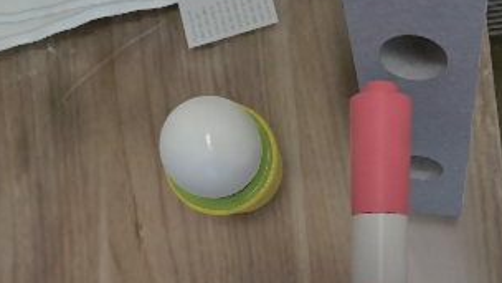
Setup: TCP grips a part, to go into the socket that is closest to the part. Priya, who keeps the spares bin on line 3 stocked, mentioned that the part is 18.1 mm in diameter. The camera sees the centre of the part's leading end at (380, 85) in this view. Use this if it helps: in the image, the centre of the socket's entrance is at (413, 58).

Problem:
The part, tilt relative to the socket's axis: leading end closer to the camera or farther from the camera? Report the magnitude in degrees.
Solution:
15° closer
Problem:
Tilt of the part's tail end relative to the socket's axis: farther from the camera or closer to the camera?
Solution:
Farther
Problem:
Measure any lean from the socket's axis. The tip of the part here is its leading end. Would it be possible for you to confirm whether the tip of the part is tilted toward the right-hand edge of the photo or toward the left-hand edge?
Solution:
It is tilted toward the left-hand edge.
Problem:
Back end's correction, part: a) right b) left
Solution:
b
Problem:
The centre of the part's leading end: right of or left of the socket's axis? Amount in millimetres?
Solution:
8 mm left
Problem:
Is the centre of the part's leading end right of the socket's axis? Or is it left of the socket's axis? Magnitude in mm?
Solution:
8 mm left
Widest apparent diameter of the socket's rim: 69 px
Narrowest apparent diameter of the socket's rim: 44 px
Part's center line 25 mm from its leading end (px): (380, 169)
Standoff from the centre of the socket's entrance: 11 mm
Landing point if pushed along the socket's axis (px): (386, 54)
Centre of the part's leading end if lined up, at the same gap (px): (408, 89)
